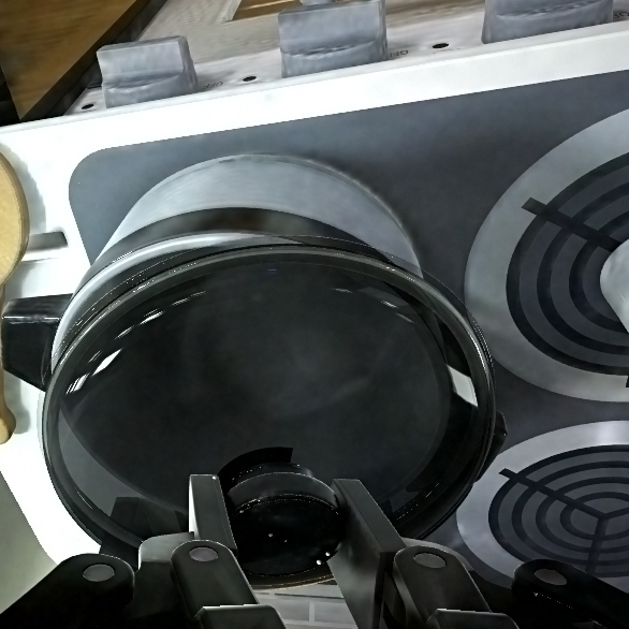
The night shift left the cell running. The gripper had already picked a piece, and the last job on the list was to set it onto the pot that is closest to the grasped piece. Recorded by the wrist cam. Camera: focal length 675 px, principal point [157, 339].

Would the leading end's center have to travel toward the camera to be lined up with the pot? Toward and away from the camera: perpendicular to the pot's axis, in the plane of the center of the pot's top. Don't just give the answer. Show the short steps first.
Leading end at [260, 429], pot at [238, 408]
Gap along the axis ≈ 24.6 mm
Pushed straight on, it lands at [268, 369]
Its miss has a component of 43.2 px toward the camera
Scale that way ≈ 2.37 px/mm
Offset = 43.2 / 2.37 = 18.2 mm
=> No
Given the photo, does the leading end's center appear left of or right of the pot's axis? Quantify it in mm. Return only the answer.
Right, 7.4 mm
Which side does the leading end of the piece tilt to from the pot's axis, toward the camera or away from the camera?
Away
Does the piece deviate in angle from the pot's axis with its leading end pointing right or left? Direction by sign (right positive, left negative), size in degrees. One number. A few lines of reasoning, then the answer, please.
Leading end at [260, 429]
30 mm back along its center line: [277, 519]
If it were straight, that would be at [249, 520]
The difference has a component of 28.0 px right
At about 4.31 px/mm, that's 28.0 / 4.31 = 6.5 mm
Its rear end leans asin(6.5 / 30) = 13° that way, so its leading end points left
=> -13
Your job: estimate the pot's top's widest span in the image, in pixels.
405 px
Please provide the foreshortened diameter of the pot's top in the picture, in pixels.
288 px
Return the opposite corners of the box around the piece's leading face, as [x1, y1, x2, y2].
[38, 233, 490, 560]
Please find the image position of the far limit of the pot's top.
[222, 525]
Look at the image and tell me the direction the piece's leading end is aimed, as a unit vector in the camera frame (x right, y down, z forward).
[-0.01, -0.60, 0.80]
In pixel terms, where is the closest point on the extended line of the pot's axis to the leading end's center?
[228, 468]
